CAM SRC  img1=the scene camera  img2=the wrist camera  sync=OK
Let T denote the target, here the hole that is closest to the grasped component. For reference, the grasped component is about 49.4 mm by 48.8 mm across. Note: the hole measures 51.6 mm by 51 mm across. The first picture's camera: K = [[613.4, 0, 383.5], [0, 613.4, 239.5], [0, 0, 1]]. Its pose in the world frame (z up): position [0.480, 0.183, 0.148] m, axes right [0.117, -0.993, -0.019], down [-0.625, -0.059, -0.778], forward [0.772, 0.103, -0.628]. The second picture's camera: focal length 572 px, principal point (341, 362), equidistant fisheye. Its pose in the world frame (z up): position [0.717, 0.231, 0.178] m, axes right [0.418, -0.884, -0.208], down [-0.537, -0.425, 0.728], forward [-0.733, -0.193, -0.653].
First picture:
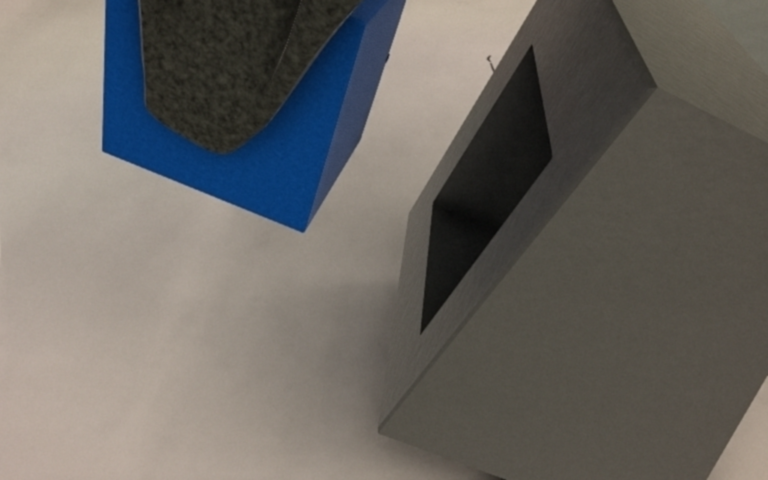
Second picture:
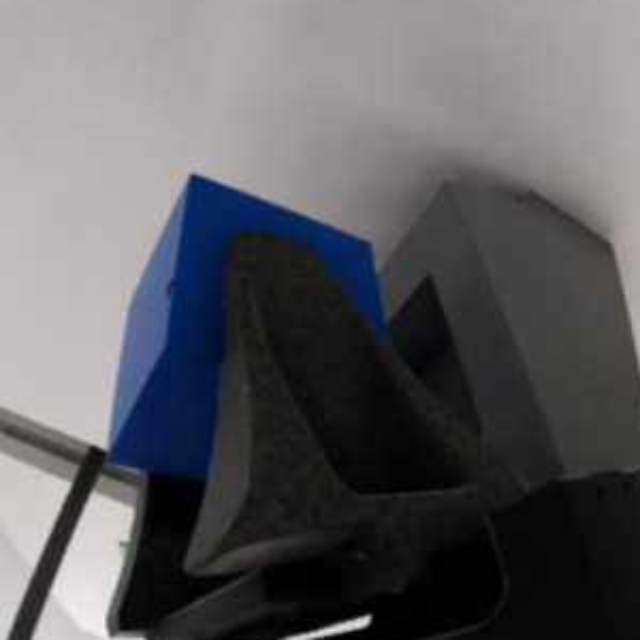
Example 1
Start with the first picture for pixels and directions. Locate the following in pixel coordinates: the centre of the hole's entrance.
(477, 185)
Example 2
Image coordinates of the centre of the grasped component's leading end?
(364, 97)
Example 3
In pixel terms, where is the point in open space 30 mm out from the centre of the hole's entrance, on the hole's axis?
(356, 131)
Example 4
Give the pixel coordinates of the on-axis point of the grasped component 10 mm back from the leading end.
(324, 80)
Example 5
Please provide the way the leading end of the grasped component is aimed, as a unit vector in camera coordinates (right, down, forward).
[0.93, 0.38, 0.00]
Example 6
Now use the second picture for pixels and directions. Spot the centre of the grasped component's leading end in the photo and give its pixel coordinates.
(331, 372)
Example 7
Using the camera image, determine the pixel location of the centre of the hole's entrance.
(407, 393)
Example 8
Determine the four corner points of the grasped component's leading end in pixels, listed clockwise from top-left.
(373, 242), (404, 409), (291, 497), (284, 348)
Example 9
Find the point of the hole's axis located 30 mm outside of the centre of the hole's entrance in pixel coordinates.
(315, 386)
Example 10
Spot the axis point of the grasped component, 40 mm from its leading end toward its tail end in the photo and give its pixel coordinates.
(181, 330)
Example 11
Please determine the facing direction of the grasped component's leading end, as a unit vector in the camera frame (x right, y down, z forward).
[0.84, 0.25, 0.48]
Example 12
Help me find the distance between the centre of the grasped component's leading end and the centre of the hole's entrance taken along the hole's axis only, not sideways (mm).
31 mm
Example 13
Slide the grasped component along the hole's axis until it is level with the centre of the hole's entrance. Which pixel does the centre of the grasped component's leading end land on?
(430, 380)
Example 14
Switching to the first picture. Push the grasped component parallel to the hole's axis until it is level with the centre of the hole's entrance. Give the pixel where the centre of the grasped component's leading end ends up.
(482, 151)
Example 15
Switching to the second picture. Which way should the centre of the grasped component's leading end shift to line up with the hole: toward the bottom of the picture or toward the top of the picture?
Down
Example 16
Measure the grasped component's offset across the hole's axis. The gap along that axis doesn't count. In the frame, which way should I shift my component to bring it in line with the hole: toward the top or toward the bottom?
bottom
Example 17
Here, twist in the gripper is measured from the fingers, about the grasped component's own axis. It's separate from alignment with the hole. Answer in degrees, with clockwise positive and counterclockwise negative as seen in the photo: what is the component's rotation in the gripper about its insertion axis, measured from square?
-2°
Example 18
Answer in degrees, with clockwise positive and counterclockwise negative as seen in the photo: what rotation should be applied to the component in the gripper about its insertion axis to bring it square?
+2°
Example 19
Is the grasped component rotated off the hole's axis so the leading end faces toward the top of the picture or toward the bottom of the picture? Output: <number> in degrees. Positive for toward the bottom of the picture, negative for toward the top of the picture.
+10
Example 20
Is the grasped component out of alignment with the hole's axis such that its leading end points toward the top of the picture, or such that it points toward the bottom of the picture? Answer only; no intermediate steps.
Down
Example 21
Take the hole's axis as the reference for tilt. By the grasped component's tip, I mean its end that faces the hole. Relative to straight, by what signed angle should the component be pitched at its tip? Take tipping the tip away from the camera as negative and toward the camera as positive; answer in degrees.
+3°
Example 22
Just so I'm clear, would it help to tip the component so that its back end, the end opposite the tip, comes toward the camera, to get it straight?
No
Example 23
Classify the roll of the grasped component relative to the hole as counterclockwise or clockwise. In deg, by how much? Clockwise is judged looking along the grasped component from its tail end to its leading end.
Counterclockwise, 1 deg
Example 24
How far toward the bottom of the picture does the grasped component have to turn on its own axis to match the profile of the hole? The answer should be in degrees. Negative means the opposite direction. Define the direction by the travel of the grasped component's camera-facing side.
+1
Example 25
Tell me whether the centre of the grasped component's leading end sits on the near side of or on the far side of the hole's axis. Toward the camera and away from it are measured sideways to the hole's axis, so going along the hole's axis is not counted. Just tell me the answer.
Near side
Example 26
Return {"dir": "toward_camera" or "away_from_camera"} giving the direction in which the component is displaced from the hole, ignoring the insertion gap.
{"dir": "toward_camera"}
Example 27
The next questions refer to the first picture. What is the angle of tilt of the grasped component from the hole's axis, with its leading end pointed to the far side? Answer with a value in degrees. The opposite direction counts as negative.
-10
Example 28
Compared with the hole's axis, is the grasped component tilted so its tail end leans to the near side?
No
